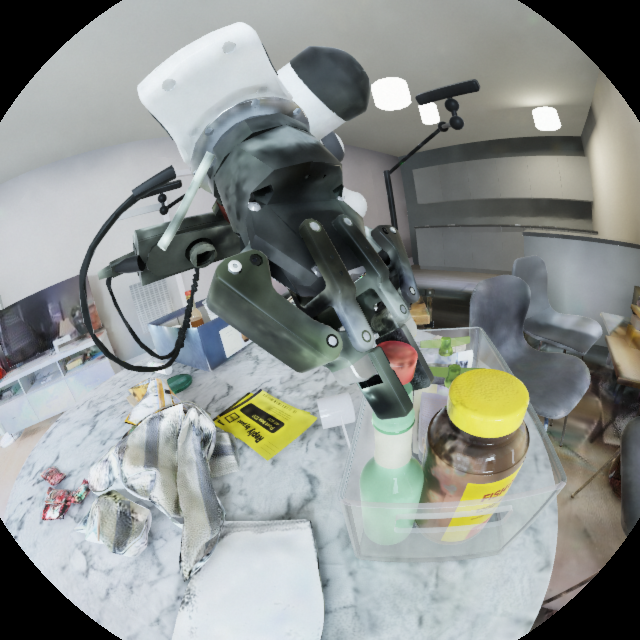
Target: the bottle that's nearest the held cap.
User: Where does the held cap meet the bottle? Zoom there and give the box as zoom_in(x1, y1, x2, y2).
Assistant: zoom_in(340, 330, 440, 430)
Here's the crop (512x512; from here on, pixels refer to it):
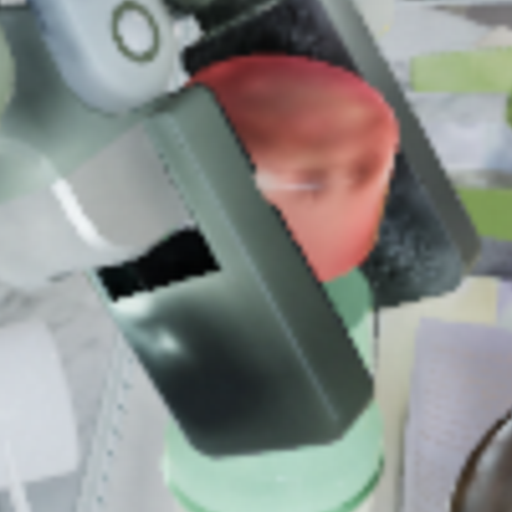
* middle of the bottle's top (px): (272, 296)
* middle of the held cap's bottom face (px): (269, 215)
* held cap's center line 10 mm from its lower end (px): (280, 136)
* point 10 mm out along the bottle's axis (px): (270, 219)
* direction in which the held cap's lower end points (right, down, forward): [0.04, 0.90, 0.44]
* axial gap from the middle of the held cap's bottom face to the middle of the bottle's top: 10 mm
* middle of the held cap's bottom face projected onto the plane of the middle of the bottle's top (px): (272, 295)
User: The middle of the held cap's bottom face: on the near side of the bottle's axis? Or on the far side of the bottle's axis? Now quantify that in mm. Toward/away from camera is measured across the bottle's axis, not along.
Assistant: 0 mm
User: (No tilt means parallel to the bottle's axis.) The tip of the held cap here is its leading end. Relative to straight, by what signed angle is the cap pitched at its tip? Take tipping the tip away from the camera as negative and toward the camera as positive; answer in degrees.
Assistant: -5.0°
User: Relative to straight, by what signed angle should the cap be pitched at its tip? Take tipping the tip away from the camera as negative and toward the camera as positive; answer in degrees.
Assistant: +5.0°
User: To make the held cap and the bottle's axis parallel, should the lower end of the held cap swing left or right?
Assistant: right
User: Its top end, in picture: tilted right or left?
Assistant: right
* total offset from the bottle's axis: 0 mm
